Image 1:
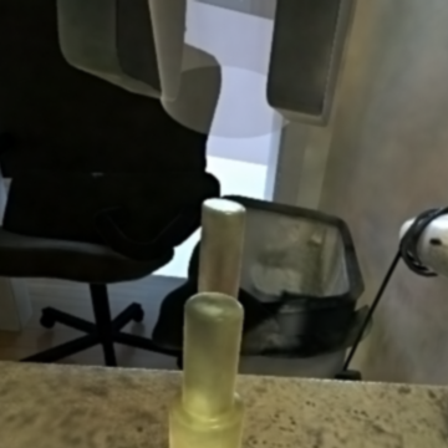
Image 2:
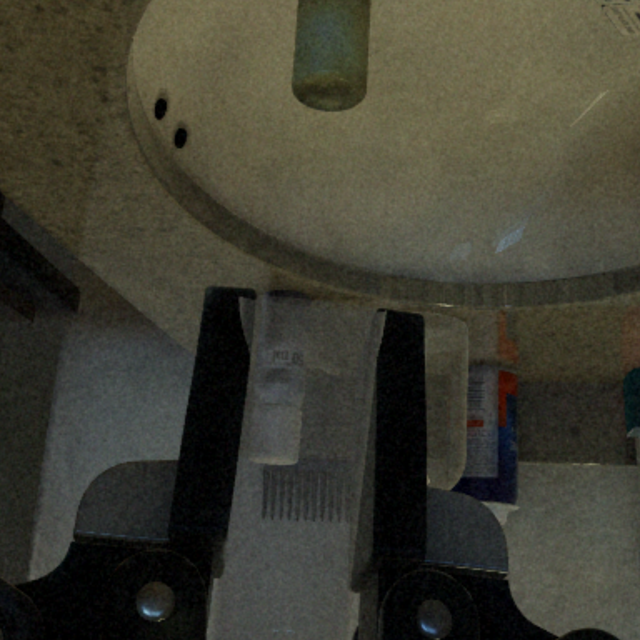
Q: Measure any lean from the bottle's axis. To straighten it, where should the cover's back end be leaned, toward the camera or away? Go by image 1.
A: It should be leaned away from the camera.
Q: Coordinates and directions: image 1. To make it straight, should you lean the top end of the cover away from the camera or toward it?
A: away
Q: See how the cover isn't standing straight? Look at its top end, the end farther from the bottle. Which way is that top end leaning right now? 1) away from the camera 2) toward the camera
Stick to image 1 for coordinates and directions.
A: 2
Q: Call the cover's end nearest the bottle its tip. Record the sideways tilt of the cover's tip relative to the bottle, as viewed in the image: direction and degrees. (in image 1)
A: Right, 5°
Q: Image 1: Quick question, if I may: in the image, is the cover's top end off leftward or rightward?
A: It is off 5° leftward.
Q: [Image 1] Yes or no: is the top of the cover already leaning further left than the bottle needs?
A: yes
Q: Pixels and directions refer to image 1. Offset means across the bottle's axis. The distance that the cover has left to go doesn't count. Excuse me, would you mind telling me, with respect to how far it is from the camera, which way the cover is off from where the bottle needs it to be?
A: Too far from the camera
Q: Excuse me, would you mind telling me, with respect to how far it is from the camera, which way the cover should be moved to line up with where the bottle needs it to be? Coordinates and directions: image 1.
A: Nearer the camera
